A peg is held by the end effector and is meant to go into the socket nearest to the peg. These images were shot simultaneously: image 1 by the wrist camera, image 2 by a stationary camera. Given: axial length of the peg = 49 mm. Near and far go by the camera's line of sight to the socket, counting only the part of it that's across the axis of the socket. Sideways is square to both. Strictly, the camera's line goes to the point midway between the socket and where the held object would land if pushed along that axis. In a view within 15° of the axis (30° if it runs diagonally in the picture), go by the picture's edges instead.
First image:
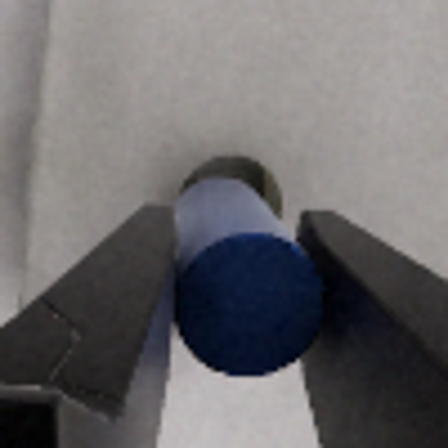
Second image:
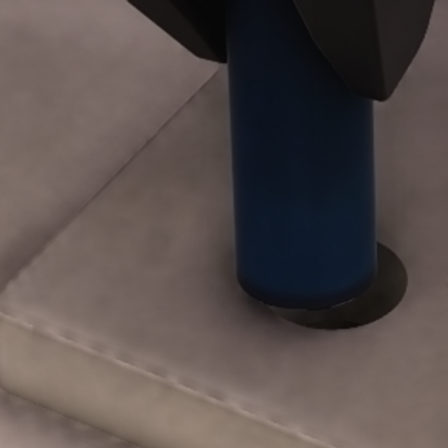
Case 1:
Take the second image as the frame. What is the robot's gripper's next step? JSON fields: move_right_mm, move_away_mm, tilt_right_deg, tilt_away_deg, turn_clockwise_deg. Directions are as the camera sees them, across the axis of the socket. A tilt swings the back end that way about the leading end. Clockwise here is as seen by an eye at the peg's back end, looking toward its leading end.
{"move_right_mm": 2.9, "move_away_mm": 1.4, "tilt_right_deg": 1, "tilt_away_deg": -8, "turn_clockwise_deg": 0}
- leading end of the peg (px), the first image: (218, 226)
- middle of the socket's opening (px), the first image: (230, 207)
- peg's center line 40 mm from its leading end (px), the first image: (242, 287)
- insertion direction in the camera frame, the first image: [-0.08, -0.08, 0.99]
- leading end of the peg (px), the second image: (306, 274)
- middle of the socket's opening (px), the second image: (332, 280)
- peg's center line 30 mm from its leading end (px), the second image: (299, 45)
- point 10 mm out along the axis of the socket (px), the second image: (332, 212)
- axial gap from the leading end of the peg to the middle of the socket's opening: 2 mm
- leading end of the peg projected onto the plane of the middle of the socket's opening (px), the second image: (307, 288)
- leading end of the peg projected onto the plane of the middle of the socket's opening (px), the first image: (217, 222)
